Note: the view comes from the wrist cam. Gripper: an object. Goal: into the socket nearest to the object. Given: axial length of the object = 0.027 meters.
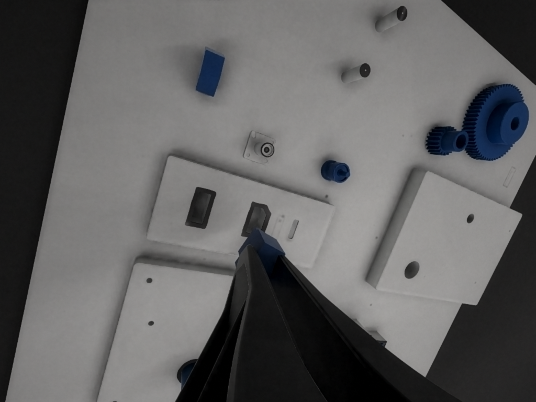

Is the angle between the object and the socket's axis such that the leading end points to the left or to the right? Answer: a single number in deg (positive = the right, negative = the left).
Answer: +5.2
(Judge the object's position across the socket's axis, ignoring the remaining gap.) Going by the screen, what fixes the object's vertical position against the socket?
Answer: Bring it higher
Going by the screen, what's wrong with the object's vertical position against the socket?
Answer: It's low
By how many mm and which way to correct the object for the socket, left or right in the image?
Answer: 9.6 mm right
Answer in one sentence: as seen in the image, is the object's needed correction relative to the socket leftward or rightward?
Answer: Its needed correction is rightward.
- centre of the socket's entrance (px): (257, 221)
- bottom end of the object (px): (252, 242)
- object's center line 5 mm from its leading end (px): (253, 246)
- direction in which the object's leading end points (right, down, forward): [-0.23, -0.26, 0.94]
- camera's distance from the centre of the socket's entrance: 16.0 cm
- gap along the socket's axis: 0.0233 m
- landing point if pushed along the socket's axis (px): (242, 227)
